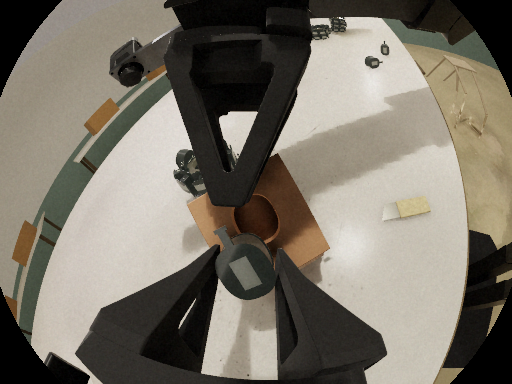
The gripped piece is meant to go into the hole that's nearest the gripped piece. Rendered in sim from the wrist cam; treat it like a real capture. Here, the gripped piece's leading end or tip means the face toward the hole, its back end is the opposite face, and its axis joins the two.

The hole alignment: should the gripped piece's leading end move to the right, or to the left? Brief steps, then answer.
Leading end at (248, 258), hole at (255, 220)
Gap along the axis ≈ 9.9 mm
Pushed straight in, it lands at (249, 254)
Its miss has a component of 6.6 px to the left
Scale that way ≈ 1.53 px/mm
Offset = 6.6 / 1.53 = 4.3 mm
=> right
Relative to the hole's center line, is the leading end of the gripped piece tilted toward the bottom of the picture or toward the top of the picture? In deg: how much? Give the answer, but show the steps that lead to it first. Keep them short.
Leading end at (248, 258)
20 mm back along its center line: (245, 273)
If it were straight, that would be at (245, 269)
The difference has a component of 4.4 px toward the bottom of the picture
At about 1.79 px/mm, that's 4.4 / 1.79 = 2.5 mm
Its back end leans asin(2.5 / 20) = 7° that way, so its leading end points toward the top of the picture
=> up, 7 degrees
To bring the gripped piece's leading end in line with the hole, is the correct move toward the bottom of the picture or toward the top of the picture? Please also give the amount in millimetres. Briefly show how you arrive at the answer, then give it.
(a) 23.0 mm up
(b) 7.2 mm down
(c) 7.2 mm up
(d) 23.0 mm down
Leading end at (248, 258), hole at (255, 220)
Gap along the axis ≈ 9.9 mm
Pushed straight in, it lands at (249, 254)
Its miss has a component of 34.3 px toward the bottom of the picture
Scale that way ≈ 1.49 px/mm
Offset = 34.3 / 1.49 = 23.0 mm
=> a
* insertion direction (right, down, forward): [0.02, 0.07, 1.00]
